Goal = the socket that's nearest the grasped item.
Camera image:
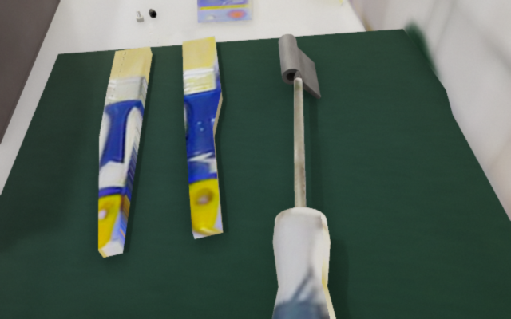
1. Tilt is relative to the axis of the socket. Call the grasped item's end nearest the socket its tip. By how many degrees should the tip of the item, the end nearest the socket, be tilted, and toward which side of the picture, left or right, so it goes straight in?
4° to the left
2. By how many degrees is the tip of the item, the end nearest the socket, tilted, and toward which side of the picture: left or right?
4° to the right
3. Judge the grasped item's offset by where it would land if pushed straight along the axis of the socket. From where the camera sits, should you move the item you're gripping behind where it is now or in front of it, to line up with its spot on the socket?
Behind
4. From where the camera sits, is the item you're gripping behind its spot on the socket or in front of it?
In front
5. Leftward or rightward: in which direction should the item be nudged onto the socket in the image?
Leftward
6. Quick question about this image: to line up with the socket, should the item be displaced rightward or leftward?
It should be displaced leftward.
